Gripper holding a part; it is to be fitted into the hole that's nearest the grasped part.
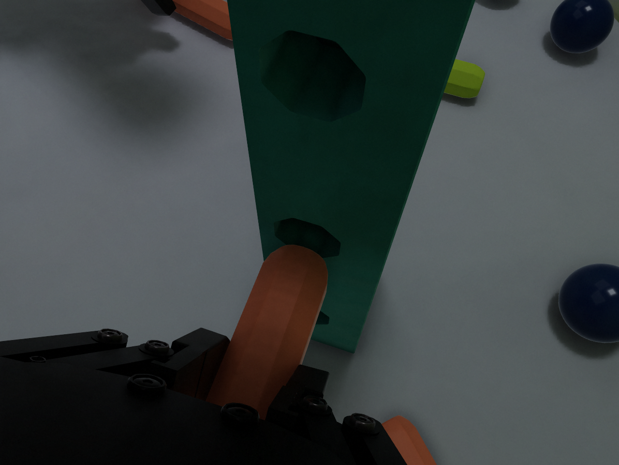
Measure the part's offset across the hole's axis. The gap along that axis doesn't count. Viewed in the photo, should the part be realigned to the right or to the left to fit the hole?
Left

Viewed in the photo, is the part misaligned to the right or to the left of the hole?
Right

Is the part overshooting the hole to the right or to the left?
right

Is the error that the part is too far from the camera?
Yes

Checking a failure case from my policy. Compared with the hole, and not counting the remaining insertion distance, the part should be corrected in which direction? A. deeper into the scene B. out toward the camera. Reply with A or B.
B

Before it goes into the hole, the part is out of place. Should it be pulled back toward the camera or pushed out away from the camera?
Pulled back
